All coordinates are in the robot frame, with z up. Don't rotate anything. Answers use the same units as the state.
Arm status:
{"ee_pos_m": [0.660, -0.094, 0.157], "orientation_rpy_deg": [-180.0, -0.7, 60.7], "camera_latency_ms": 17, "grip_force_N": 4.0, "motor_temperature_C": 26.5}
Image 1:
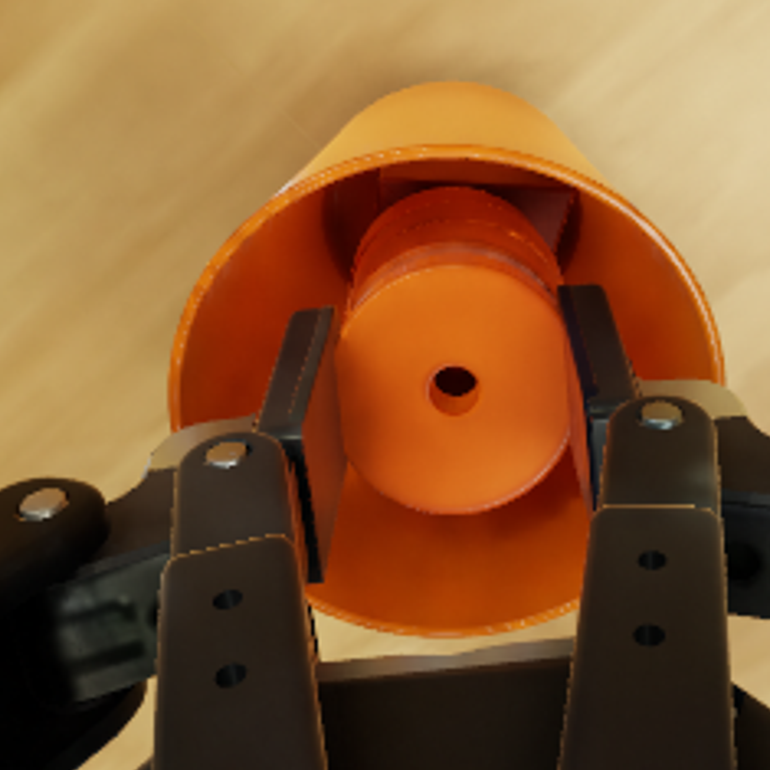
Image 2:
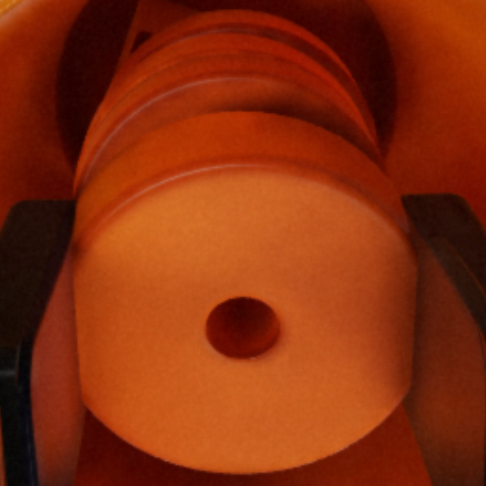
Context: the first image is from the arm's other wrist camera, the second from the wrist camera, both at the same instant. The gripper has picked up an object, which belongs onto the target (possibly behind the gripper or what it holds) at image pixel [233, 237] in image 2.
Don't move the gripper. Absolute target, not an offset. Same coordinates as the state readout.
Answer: [0.660, -0.094, 0.157]
